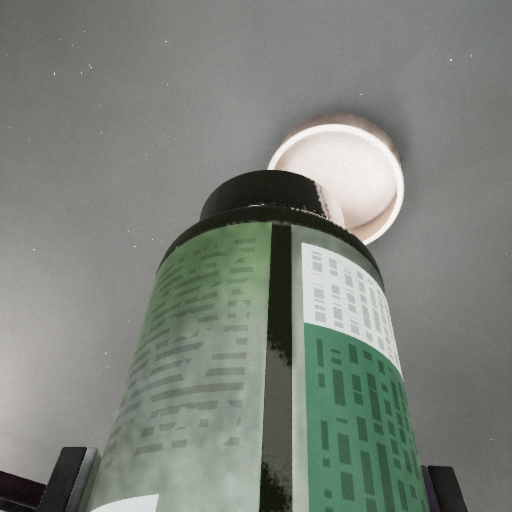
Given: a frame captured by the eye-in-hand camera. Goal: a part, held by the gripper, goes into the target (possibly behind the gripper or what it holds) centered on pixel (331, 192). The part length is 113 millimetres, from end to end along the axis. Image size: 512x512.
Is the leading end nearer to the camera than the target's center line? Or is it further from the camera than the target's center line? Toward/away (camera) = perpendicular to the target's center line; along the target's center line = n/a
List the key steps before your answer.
Leading end at (271,229), target at (331,192)
Gap along the axis ≈ 33.3 mm
Pushed straight in, it lands at (287,189)
Its miss has a component of 7.8 px further from the camera
Scale that way ≈ 2.34 px/mm
Offset = 7.8 / 2.34 = 3.3 mm
Answer: Further

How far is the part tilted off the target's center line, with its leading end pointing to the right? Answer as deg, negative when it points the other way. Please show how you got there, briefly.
Leading end at (271,229)
50 mm back along its center line: (265,362)
If it were straight, that would be at (231,331)
The difference has a component of 39.5 px to the right
At about 4.09 px/mm, that's 39.5 / 4.09 = 9.7 mm
Its back end leans asin(9.7 / 50) = 11° that way, so its leading end points to the left
Answer: -11

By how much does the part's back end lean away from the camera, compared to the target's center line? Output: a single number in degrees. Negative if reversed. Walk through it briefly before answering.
If it were straight, the part would be seen about 31° from end-on
It's seen about 42° from end-on
Its back end leans 42 - 31 = 11° further from the camera, so its leading end points nearer to the camera
Answer: 11
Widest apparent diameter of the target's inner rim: 128 px
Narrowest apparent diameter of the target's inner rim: 114 px
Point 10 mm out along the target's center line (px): (329,204)
